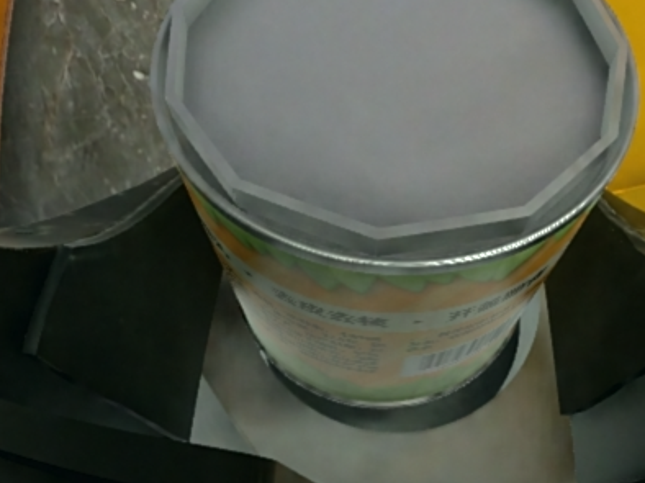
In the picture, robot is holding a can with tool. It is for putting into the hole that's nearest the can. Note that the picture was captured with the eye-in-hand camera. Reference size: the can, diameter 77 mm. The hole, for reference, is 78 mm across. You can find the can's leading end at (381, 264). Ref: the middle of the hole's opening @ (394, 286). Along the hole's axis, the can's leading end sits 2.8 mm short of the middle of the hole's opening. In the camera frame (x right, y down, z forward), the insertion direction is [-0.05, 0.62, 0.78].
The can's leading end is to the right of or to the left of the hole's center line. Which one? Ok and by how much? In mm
4 mm left
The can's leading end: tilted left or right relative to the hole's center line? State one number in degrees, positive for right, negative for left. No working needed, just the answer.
0
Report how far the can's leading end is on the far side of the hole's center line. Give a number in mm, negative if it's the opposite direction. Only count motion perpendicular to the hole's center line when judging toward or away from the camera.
+5
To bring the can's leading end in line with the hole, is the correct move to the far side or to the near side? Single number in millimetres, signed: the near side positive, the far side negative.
+5
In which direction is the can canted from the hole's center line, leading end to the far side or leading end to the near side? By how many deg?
0°
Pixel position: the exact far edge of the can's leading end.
(394, 146)
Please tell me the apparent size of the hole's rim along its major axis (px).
293
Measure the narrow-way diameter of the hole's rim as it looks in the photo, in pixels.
267
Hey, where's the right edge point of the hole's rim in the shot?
(539, 297)
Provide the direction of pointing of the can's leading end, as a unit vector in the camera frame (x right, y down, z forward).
[-0.05, 0.62, 0.78]
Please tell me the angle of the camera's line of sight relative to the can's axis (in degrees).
24
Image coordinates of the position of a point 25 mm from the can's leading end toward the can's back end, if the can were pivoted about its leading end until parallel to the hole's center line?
(384, 219)
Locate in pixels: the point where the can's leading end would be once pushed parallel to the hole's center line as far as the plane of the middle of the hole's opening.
(381, 268)
